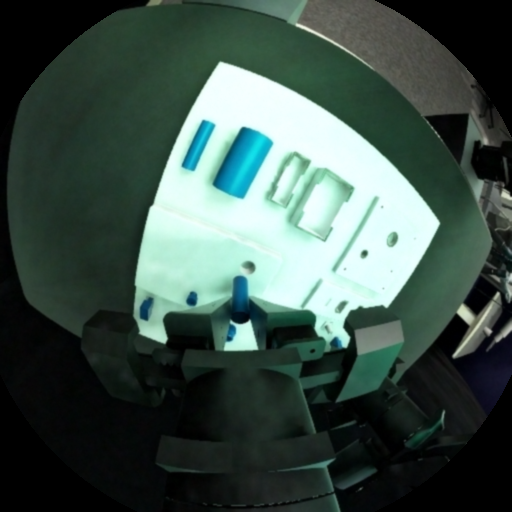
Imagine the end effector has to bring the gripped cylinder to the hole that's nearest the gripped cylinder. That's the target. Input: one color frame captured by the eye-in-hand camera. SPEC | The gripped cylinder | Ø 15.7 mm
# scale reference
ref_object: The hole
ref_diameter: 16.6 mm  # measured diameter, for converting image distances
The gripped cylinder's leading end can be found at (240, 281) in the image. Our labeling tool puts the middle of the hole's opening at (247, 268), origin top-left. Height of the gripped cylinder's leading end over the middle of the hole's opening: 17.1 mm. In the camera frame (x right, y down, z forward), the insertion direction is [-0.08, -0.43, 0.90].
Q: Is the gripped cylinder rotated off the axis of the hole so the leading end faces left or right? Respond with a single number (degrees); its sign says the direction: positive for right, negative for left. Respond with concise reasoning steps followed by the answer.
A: Leading end at (240, 281)
30 mm back along its center line: (240, 302)
If it were straight, that would be at (240, 299)
The difference has a component of 0.5 px left
At about 1.13 px/mm, that's 0.5 / 1.13 = 0.4 mm
Its back end leans asin(0.4 / 30) = 1° that way, so its leading end points right
Answer: +1
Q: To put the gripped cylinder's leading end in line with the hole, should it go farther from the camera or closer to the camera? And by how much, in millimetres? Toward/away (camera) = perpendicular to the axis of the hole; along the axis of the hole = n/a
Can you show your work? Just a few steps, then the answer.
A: Leading end at (240, 281), hole at (247, 268)
Gap along the axis ≈ 17.1 mm
Pushed straight in, it lands at (240, 272)
Its miss has a component of 4.4 px farther from the camera
Scale that way ≈ 0.81 px/mm
Offset = 4.4 / 0.81 = 5.4 mm
Answer: closer, 5.4 mm
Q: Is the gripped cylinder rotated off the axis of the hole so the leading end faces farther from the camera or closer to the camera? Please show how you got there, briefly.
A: If it were straight, the gripped cylinder would be seen about 33° from end-on
It's seen about 38° from end-on
Its back end leans 38 - 33 = 5° farther from the camera, so its leading end points closer to the camera
Answer: closer
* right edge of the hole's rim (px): (255, 267)
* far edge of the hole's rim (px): (247, 274)
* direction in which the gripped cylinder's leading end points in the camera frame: [-0.06, -0.51, 0.85]
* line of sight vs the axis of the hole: 29°
